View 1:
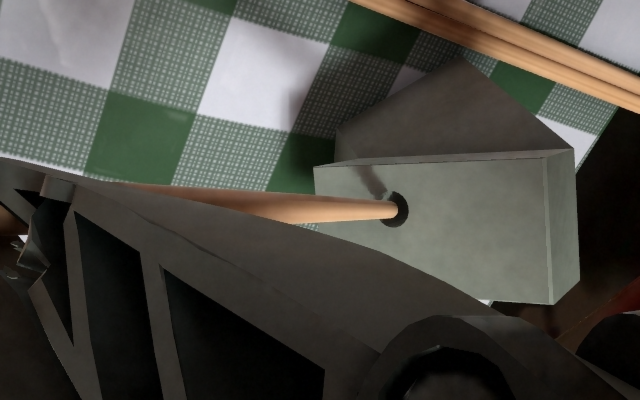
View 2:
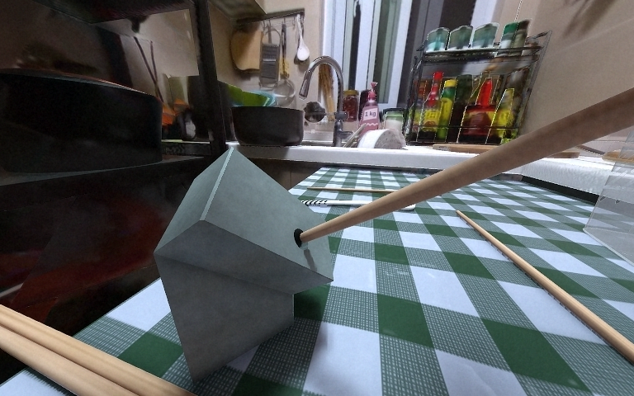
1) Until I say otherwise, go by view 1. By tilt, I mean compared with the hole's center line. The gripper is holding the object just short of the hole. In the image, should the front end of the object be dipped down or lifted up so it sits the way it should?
up
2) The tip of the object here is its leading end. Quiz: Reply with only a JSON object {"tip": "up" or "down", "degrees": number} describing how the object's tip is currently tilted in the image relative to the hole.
{"tip": "down", "degrees": 6}
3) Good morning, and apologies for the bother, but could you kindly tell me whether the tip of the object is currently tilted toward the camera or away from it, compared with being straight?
Away
